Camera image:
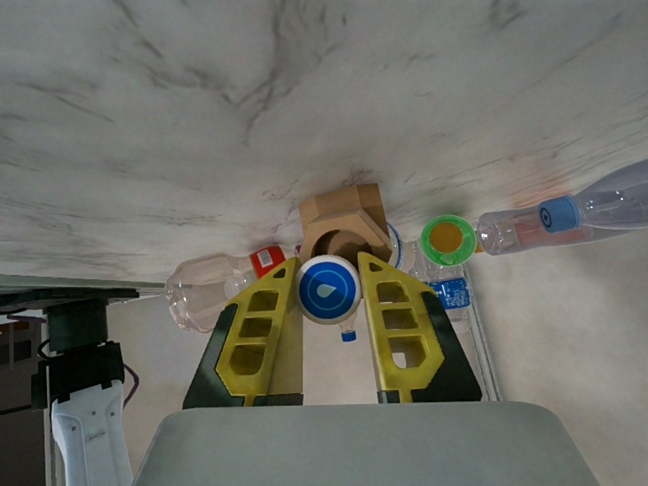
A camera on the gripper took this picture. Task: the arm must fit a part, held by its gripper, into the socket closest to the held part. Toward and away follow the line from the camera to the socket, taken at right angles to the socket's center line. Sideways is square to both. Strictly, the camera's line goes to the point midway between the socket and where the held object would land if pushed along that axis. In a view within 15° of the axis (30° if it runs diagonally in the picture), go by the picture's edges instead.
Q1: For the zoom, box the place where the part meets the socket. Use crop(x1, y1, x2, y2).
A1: crop(250, 180, 420, 350)
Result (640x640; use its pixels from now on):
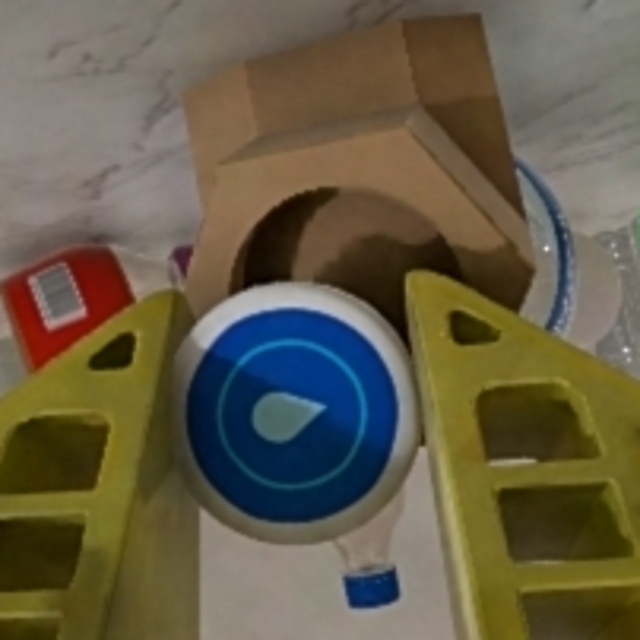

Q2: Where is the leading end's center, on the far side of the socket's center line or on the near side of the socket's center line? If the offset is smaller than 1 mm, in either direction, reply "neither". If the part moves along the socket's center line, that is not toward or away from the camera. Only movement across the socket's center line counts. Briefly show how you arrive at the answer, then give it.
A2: Leading end at (297, 402), socket at (345, 303)
Gap along the axis ≈ 10.3 mm
Pushed straight in, it lands at (310, 374)
Its miss has a component of 78.5 px to the far side
Scale that way ≈ 6.84 px/mm
Offset = 78.5 / 6.84 = 11.5 mm
=> Far side

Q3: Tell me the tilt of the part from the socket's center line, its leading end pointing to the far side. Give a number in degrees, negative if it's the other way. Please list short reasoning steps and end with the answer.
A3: If it were straight, the part would be seen about 25° from end-on
It's seen about 6° from end-on
Its tail end leans 25 - 6 = 19° to the near side, so its leading end points to the far side
=> +19

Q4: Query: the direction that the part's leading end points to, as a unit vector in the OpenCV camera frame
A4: [0.07, 0.07, 0.99]

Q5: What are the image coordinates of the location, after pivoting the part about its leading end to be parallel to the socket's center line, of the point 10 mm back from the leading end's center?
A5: (283, 434)

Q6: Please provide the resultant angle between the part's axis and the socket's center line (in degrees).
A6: 19
